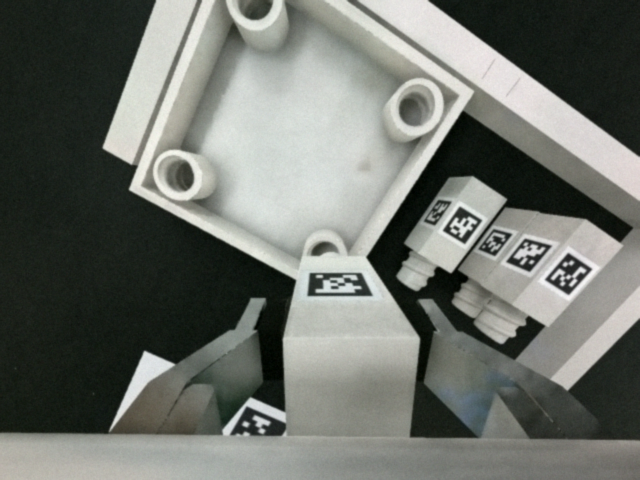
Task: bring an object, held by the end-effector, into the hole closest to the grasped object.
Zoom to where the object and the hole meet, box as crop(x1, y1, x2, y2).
crop(220, 220, 390, 390)
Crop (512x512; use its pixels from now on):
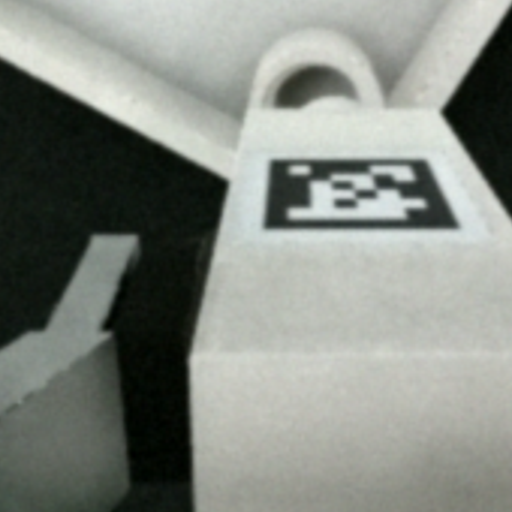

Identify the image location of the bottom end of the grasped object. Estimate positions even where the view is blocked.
(333,144)

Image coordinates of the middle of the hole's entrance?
(312,110)

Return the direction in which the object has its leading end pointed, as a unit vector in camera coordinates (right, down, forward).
[-0.01, -0.22, 0.98]

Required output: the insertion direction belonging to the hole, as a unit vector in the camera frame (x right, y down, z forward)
[0.00, -0.23, 0.97]

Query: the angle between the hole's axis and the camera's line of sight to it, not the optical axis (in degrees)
17°

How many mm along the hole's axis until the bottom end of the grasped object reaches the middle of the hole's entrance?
28.8 mm

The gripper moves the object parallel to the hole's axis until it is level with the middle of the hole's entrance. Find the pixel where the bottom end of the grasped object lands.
(328,102)

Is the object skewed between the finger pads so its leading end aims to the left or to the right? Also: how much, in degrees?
Left, 1°

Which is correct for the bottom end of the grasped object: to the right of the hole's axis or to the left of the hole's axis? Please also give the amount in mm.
Right, 3.8 mm

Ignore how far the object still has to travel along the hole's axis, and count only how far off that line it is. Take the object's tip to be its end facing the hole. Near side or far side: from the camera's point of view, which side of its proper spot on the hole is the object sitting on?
Near side

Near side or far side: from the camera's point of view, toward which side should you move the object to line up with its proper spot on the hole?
Far side

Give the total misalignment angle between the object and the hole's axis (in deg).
1°
